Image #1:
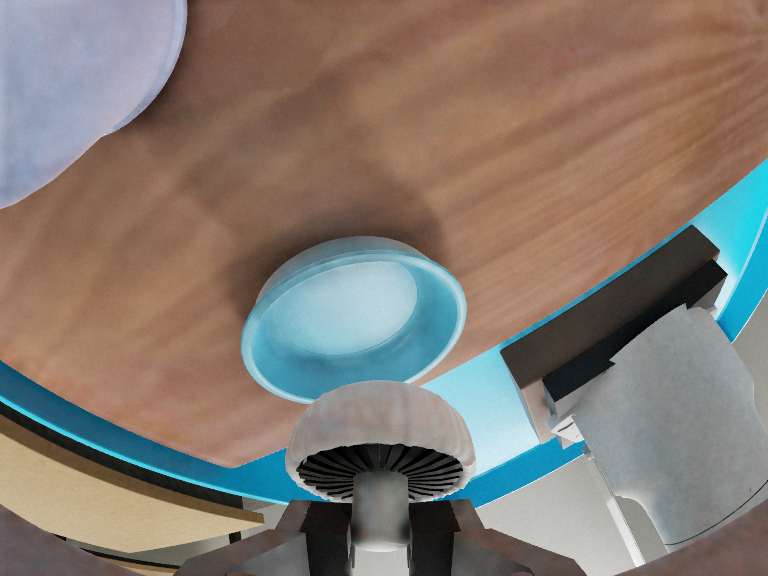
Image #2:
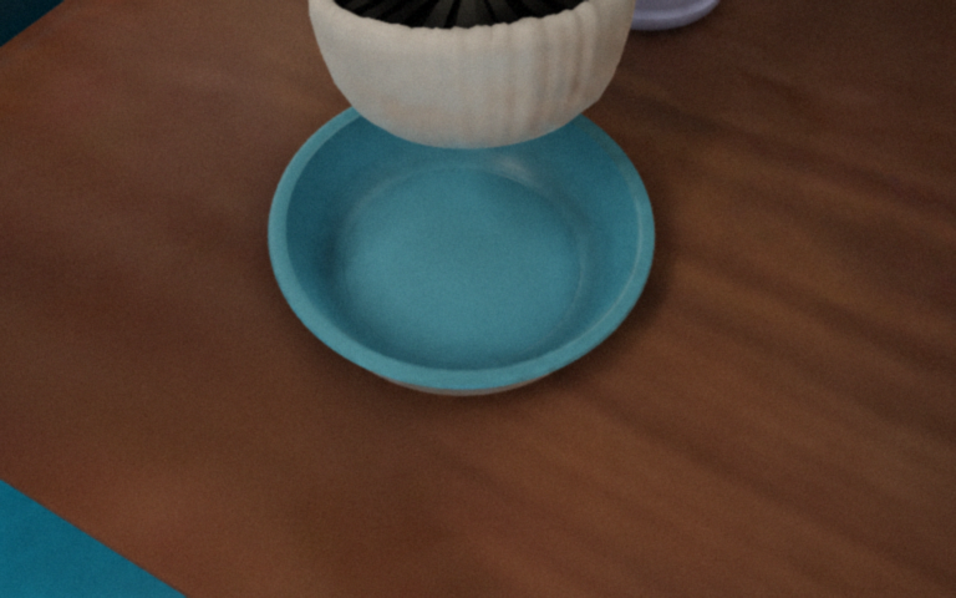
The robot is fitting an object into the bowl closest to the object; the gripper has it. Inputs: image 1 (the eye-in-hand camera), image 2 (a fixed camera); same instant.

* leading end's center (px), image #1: [381, 416]
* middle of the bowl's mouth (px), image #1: [359, 346]
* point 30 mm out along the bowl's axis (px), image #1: [384, 432]
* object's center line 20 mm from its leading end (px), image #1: [380, 485]
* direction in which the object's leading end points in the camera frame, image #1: [0.00, -0.62, 0.78]
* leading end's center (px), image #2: [477, 97]
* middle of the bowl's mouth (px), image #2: [462, 210]
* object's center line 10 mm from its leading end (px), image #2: [474, 33]
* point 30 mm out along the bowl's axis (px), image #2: [464, 84]
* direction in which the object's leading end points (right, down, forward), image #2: [0.05, 0.74, 0.68]
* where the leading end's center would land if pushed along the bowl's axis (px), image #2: [474, 203]
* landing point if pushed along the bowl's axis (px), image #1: [358, 341]
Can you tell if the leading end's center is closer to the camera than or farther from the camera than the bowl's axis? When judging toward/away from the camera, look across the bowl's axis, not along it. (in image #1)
closer
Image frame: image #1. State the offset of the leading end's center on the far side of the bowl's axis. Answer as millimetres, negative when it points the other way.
-3
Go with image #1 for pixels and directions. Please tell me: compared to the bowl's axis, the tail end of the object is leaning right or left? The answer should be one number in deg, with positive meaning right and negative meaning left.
-15
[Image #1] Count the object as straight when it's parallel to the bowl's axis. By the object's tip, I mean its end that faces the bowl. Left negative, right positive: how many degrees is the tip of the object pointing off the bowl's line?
15°
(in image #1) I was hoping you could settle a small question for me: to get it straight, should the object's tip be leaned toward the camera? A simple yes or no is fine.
Yes
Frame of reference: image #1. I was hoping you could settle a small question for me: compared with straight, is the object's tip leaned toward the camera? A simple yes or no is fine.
No
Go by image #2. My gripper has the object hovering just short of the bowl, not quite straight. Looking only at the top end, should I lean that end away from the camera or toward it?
Toward the camera.
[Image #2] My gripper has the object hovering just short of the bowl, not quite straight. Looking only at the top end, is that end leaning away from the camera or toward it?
Away from the camera.
